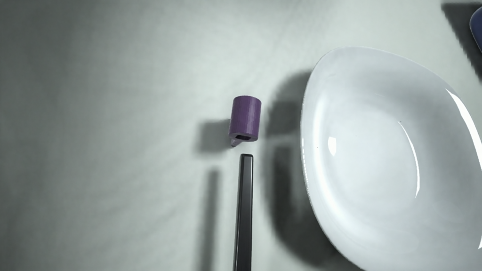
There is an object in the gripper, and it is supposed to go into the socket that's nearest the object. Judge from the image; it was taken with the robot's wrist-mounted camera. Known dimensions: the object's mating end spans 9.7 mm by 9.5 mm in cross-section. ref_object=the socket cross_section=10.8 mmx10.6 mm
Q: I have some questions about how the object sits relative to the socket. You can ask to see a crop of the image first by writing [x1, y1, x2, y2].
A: [200, 120, 300, 220]
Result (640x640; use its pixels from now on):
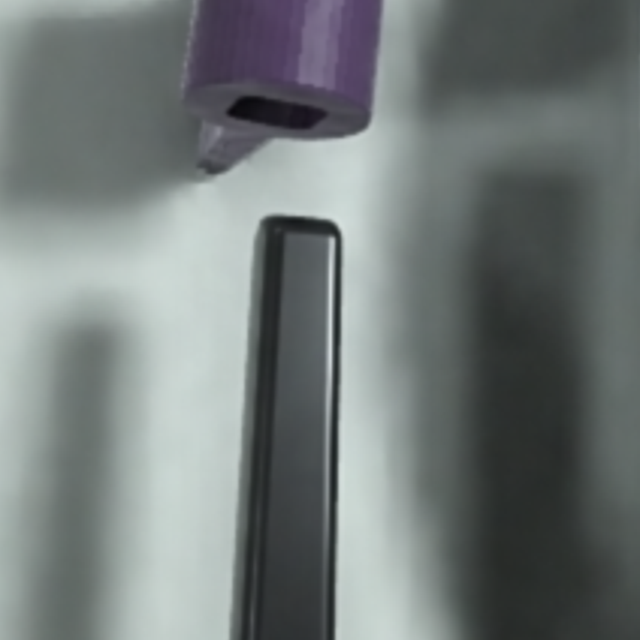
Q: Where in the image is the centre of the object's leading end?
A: [298, 217]
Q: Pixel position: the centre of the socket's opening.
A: [275, 113]
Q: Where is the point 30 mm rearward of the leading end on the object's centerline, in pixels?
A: [286, 487]
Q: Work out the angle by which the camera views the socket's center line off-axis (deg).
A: 74°
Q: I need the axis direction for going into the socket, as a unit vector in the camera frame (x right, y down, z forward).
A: [0.12, -0.95, 0.29]
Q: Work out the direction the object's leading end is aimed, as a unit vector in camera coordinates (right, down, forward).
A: [0.05, -0.96, 0.27]
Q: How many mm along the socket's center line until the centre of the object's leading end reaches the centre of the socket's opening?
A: 11.3 mm
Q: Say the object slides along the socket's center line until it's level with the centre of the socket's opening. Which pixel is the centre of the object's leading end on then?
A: [309, 124]
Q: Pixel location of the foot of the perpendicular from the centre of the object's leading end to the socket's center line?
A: [264, 207]
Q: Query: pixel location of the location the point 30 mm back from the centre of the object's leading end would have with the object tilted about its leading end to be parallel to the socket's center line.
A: [268, 485]
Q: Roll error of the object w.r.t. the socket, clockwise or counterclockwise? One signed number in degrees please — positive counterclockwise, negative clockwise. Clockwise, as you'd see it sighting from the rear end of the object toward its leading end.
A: +2
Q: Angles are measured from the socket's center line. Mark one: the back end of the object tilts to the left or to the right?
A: right
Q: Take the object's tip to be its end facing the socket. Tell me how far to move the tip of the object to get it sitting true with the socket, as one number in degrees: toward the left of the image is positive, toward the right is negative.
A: -4°
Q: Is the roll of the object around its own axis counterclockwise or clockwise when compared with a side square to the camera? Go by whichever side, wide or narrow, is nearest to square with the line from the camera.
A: Clockwise
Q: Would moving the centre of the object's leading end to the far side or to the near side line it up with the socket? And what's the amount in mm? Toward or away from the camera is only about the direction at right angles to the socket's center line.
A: Near side, 2.9 mm
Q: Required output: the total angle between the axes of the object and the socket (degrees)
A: 4°
